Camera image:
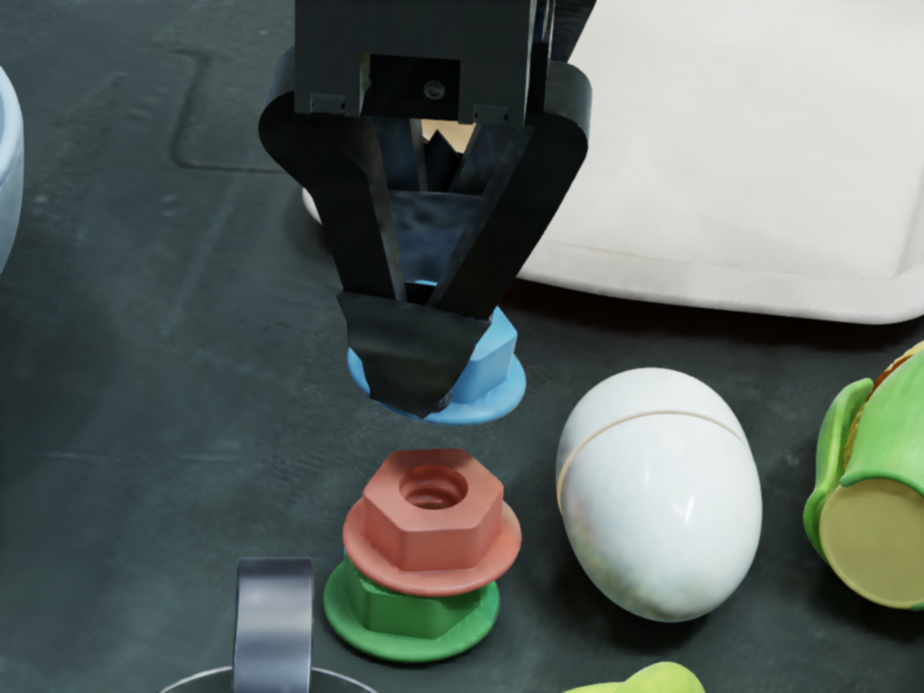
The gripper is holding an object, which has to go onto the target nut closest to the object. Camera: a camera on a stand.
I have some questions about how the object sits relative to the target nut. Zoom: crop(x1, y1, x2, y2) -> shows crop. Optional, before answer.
crop(240, 280, 590, 630)
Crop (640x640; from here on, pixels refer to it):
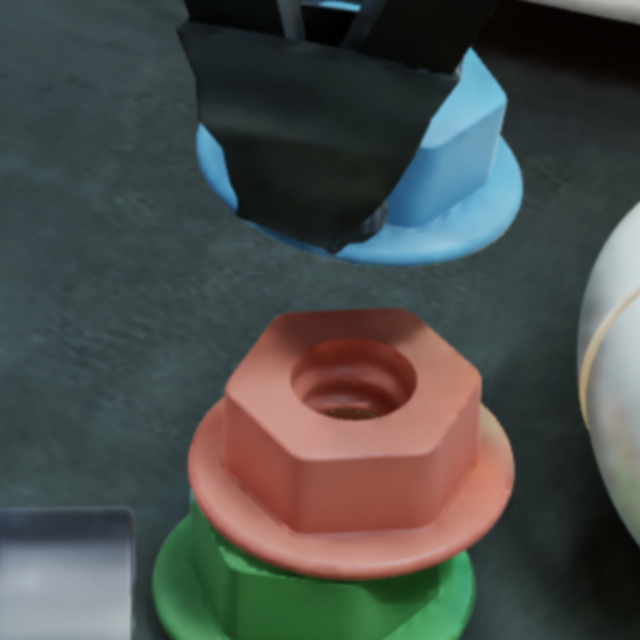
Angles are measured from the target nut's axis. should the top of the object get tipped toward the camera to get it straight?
yes
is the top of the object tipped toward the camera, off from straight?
no
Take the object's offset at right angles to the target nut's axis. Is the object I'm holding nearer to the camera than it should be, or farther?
It's farther than it should be.
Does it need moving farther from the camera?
No.
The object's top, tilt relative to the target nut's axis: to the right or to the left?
Right
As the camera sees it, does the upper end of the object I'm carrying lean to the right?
Yes
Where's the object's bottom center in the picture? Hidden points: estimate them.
x=357, y=173
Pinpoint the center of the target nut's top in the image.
x=352, y=379
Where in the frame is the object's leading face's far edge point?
x=358, y=82
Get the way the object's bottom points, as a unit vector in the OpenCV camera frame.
[-0.18, 0.82, 0.55]
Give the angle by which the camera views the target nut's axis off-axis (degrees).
50 deg
